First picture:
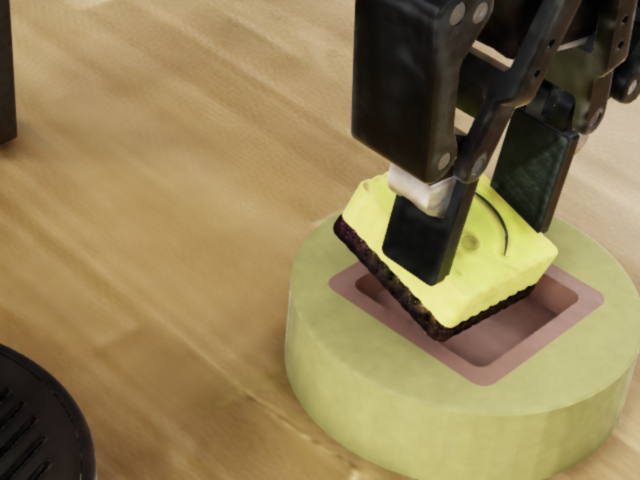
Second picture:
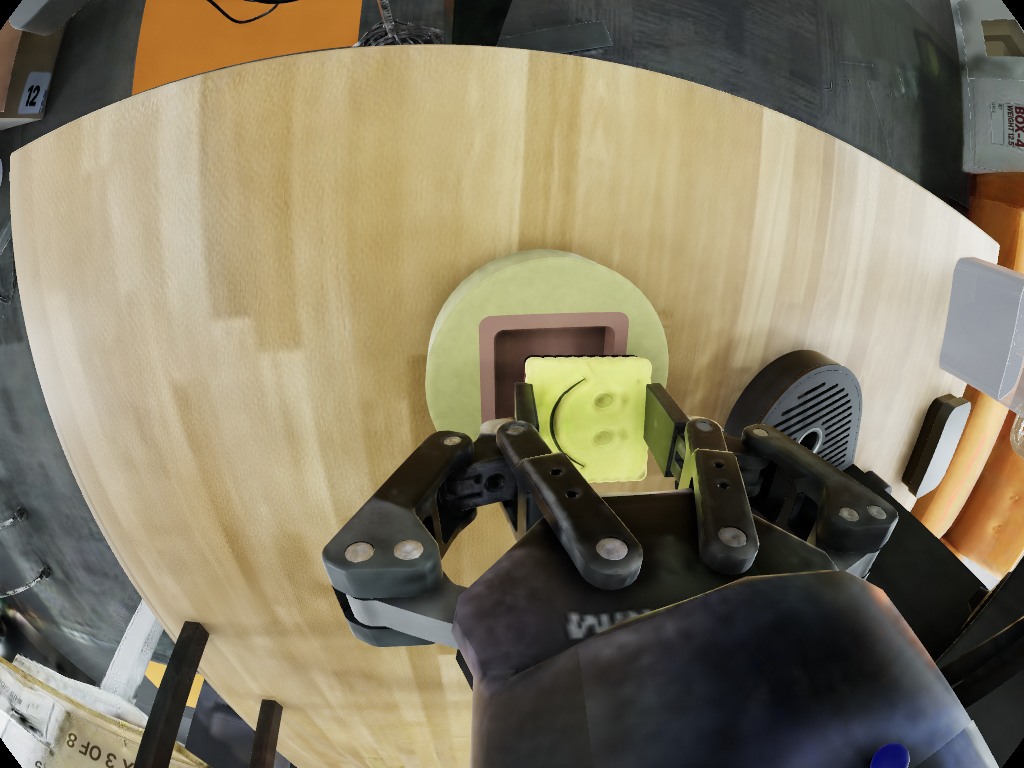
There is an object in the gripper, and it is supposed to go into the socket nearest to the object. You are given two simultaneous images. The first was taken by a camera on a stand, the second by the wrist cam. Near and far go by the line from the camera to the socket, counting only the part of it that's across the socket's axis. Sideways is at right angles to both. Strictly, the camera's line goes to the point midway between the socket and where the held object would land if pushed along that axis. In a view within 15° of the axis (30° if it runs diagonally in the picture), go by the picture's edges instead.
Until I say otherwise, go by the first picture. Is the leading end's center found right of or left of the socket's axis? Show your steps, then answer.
Leading end at (432, 261), socket at (467, 290)
Gap along the axis ≈ 11.8 mm
Pushed straight in, it lands at (427, 290)
Its miss has a component of 39.1 px left
Scale that way ≈ 3.09 px/mm
Offset = 39.1 / 3.09 = 12.7 mm
So: left
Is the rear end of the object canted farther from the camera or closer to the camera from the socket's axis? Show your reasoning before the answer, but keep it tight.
Leading end at (432, 261)
10 mm back along its center line: (446, 240)
If it were straight, that would be at (436, 236)
The difference has a component of 1.0 px closer to the camera
At about 1.87 px/mm, that's 1.0 / 1.87 = 0.5 mm
Its rear end leans asin(0.5 / 10) = 3° that way, so its leading end points farther from the camera
So: closer
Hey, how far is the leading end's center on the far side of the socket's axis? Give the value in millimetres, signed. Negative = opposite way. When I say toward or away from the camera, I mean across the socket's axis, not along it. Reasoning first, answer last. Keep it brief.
The first picture: leading end at (432, 261), socket at (467, 290)
The second picture: leading end at (581, 413), socket at (554, 385)
Let g be the gap along the axis, d the offset away from the first picture's camera, and s the offset to the right in the first picture
s ≈ -12.7 mm
In the first picture it looks 7.1 mm out along the axis: 0.79 g + 0.62 d + 0.01 s = 7.1
In the second picture it looks 4.4 mm across the axis (right is positive): -1.0 d - 0.09 s = 4.4
Solving: g = 11.7 mm, d = -3.3 mm
So: -3.3
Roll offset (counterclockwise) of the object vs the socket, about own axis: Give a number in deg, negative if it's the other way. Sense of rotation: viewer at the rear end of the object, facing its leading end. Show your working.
Across its leading end, its midline runs from (379, 205) to (487, 319)
Matched to the socket, that would run from (378, 206) to (488, 319)
So it's rolled about 1° clockwise
So: -1
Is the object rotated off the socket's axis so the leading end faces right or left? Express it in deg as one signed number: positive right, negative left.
-19
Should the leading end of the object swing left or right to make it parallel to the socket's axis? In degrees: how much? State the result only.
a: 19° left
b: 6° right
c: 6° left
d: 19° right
d
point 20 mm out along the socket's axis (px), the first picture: (476, 241)
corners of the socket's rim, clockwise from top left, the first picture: (349, 284), (455, 220), (584, 296), (481, 370)
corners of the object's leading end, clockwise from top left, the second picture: (522, 354), (638, 354), (634, 467), (523, 470)
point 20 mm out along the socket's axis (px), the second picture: (565, 405)
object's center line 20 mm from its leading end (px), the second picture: (589, 422)
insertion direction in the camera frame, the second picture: [-0.14, -0.41, 0.90]
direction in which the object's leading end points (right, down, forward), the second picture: [0.00, -0.12, 0.99]
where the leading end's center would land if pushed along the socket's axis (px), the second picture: (574, 401)
